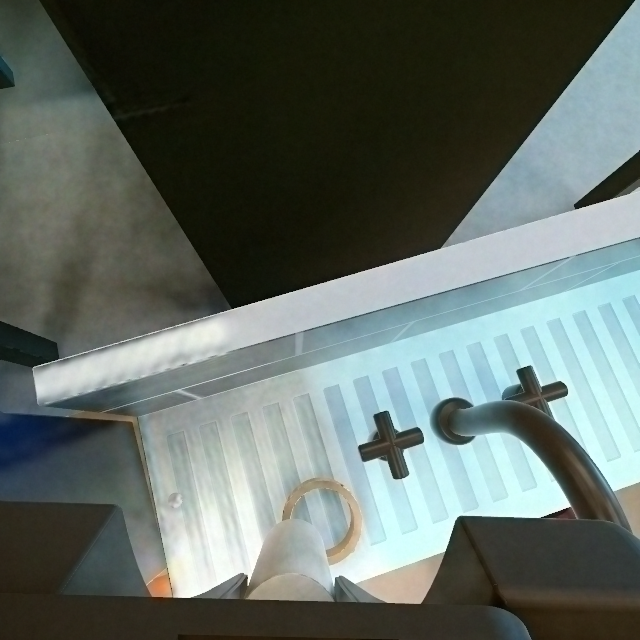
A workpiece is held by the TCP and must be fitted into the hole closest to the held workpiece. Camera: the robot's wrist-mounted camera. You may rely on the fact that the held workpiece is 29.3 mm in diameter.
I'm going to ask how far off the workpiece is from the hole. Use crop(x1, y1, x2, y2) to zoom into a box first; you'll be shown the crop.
crop(200, 440, 400, 640)
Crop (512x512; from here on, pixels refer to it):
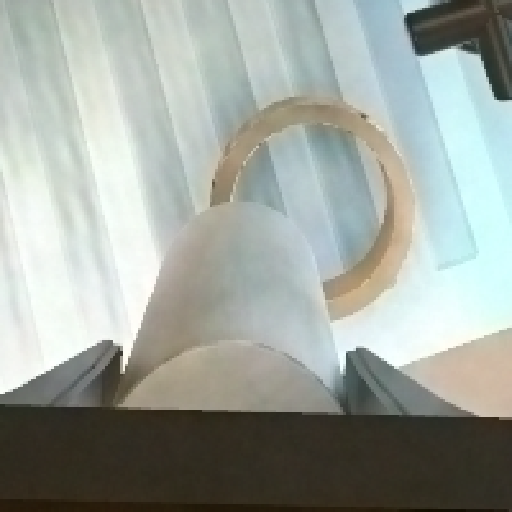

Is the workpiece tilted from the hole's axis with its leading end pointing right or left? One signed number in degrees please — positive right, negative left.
0.6

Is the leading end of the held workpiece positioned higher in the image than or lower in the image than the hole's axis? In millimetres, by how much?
10 mm lower

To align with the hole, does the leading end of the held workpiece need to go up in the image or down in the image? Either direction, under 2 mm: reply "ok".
Up

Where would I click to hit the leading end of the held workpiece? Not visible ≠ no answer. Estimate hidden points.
(238, 288)

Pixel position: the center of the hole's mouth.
(313, 211)

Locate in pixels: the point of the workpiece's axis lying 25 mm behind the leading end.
(236, 326)

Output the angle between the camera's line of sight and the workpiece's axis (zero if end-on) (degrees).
12.7

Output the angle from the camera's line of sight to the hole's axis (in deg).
10.8

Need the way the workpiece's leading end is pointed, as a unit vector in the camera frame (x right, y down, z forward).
[-0.05, 0.27, 0.96]

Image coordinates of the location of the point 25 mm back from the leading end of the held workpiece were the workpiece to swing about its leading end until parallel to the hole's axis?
(238, 328)

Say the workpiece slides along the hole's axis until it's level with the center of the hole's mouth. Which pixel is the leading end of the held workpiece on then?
(239, 268)
